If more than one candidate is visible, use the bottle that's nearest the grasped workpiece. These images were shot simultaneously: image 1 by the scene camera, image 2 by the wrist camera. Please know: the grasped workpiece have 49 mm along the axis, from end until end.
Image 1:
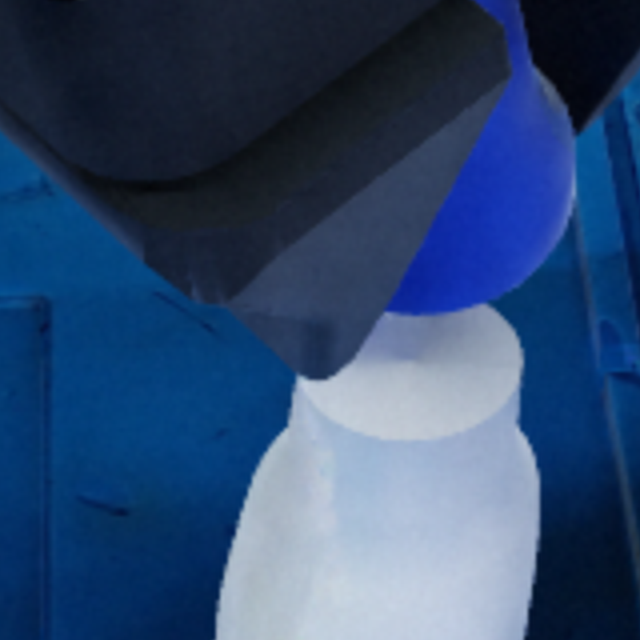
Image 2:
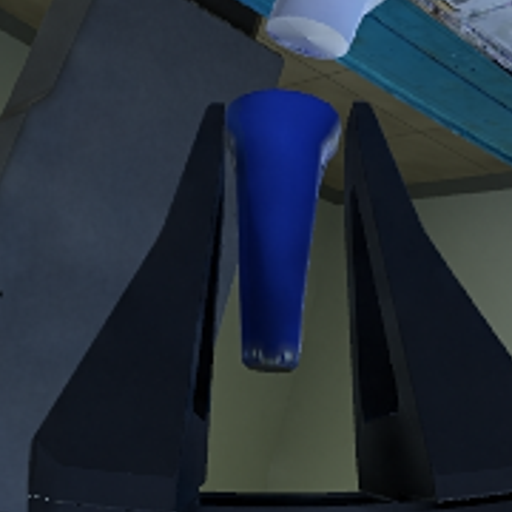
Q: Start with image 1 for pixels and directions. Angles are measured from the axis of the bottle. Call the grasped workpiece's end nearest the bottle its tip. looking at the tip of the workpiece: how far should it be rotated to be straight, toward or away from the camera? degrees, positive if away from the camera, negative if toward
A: -14.1°
